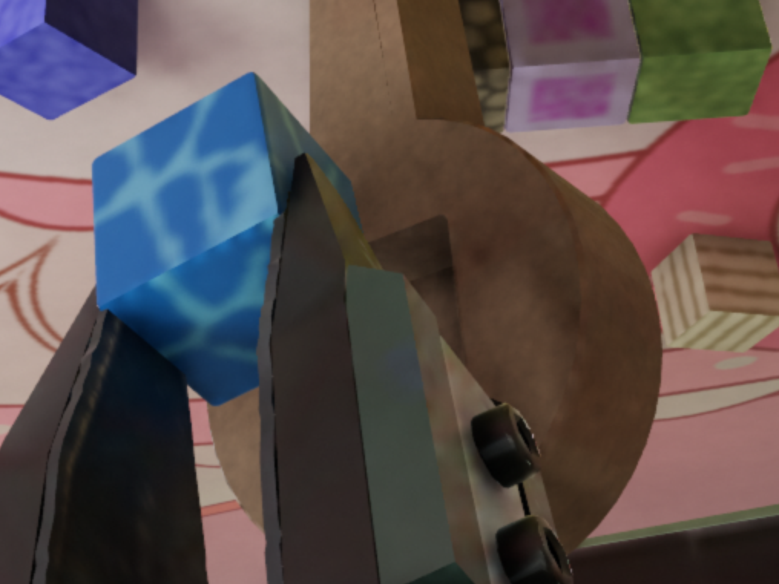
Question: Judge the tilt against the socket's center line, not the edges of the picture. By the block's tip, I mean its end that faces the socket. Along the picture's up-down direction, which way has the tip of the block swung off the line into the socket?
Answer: Downward
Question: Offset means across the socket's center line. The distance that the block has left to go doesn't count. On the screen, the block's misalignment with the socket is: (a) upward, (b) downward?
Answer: (b) downward
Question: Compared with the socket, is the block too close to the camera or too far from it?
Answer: Too close
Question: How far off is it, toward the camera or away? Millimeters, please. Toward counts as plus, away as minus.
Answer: +2.9 mm
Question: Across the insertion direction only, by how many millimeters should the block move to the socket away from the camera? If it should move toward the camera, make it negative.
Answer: +2.9 mm
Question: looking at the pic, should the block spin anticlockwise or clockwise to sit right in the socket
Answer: clockwise
